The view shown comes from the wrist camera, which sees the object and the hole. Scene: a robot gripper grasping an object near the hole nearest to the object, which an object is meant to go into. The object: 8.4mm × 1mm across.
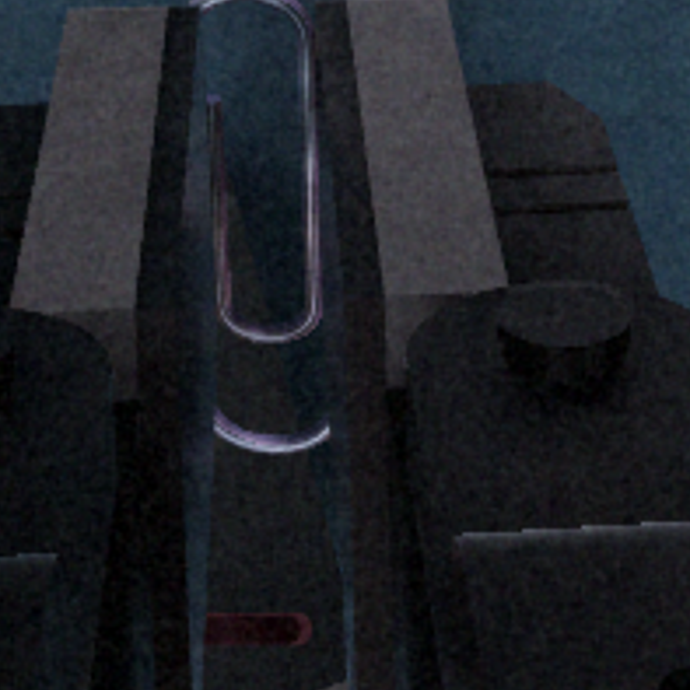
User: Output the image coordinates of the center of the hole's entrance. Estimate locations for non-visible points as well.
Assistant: (211, 629)
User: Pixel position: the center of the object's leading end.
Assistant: (274, 452)
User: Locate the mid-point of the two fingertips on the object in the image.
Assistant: (264, 235)
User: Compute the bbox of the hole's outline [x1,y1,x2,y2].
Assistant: [121, 615, 300, 643]
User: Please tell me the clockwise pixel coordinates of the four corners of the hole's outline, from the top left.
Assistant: (123, 615), (300, 615), (300, 643), (121, 643)
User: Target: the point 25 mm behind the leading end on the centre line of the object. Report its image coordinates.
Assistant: (255, 44)
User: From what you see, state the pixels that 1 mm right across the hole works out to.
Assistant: 18.1
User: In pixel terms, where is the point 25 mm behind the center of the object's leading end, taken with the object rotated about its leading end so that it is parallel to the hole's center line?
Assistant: (281, 43)
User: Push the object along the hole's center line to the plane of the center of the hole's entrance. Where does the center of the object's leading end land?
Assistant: (271, 620)
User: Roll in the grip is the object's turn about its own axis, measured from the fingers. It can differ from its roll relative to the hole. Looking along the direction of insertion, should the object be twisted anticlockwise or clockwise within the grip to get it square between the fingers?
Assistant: anticlockwise
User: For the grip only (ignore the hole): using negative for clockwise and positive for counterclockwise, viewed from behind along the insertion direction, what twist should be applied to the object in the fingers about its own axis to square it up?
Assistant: 7°
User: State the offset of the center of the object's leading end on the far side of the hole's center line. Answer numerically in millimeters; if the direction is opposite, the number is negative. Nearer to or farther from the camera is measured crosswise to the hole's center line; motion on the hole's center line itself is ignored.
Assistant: 0.7
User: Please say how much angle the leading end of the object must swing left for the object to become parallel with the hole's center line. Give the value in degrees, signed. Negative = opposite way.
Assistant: 3
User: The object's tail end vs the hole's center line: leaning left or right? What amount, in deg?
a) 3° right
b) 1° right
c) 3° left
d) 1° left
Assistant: c
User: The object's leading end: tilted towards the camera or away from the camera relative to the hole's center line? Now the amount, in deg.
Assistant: 0°
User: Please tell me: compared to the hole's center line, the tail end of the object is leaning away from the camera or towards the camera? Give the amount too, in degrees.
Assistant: 0°
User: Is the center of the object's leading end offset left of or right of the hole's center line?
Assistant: Right
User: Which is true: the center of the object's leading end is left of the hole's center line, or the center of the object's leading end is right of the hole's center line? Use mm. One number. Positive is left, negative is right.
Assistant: -3.3
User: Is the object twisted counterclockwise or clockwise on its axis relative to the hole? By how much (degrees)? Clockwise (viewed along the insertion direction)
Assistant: Clockwise, 7°
